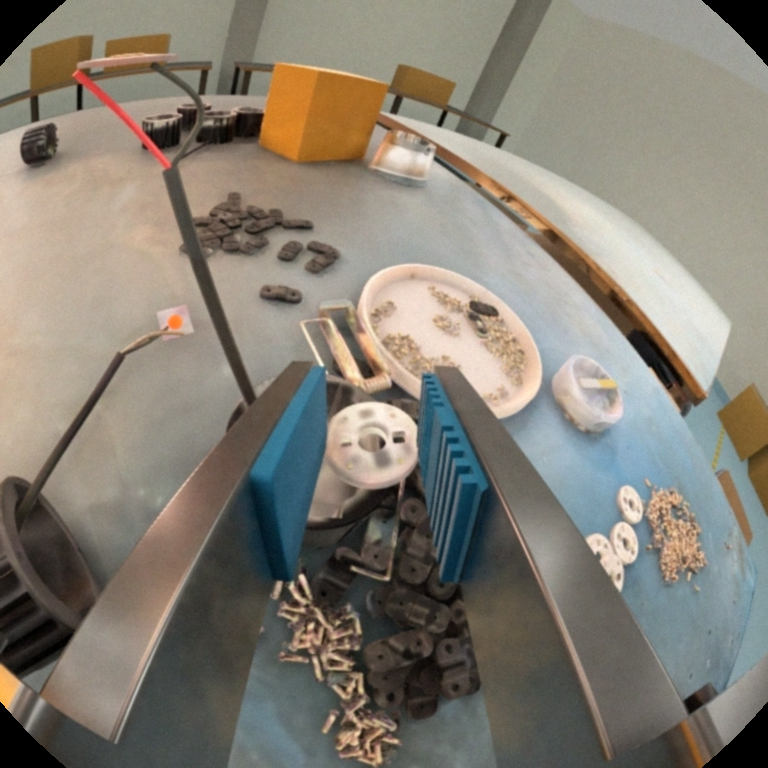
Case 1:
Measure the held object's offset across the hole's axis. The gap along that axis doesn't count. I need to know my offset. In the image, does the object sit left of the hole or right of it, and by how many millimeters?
Right of it, 15 mm
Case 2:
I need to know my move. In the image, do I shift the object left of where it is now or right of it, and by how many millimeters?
Left of it, 15 mm
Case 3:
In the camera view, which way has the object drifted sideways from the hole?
To the right
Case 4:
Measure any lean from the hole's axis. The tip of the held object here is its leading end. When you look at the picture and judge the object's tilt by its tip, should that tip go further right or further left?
The tip should go further left.
